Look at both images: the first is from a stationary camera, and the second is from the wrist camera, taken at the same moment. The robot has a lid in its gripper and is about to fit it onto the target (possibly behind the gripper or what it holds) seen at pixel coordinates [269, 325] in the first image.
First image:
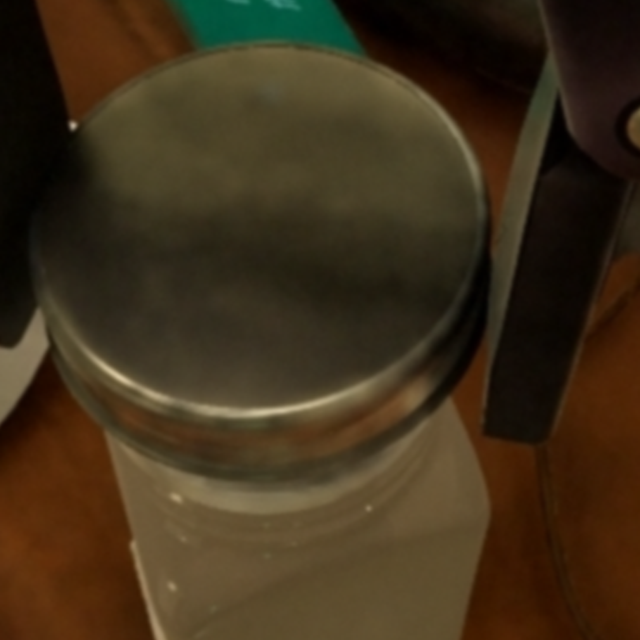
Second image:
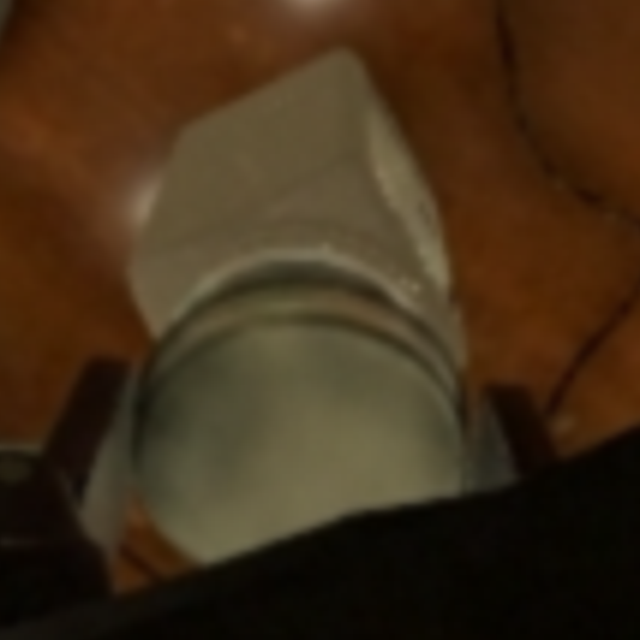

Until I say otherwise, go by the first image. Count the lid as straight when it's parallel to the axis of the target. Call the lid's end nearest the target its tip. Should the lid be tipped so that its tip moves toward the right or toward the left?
Its tip should move toward the left.

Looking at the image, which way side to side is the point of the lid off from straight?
Right

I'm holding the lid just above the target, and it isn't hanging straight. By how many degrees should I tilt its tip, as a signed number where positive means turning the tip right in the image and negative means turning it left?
-2°

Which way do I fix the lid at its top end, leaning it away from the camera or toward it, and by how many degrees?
Away from the camera, 2°

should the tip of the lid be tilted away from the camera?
no
